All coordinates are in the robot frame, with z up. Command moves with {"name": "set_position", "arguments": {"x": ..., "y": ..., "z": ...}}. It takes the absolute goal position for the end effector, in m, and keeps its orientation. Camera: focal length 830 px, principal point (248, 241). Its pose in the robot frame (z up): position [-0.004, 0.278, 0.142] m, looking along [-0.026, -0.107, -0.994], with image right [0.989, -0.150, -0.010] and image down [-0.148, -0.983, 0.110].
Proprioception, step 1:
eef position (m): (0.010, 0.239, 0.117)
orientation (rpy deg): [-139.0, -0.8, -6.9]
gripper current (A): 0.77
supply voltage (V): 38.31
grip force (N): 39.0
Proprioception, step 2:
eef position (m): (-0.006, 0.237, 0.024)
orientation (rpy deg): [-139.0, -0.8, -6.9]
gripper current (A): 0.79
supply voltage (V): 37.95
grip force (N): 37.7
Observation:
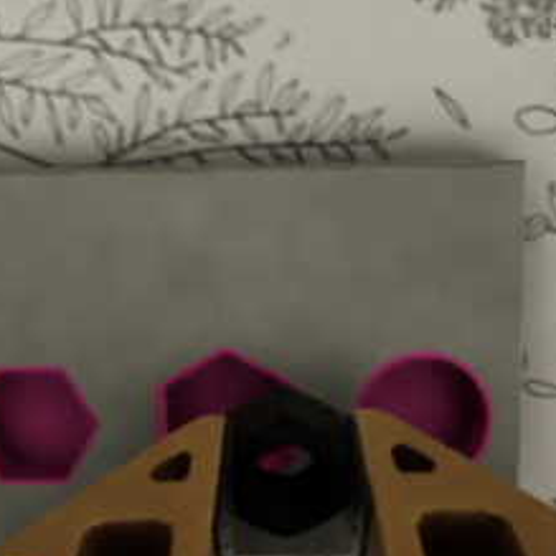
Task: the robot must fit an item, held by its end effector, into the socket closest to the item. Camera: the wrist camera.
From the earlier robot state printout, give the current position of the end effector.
(-0.006, 0.237, 0.024)

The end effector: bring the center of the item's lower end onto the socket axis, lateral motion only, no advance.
{"name": "set_position", "arguments": {"x": -0.015, "y": 0.238, "z": 0.024}}
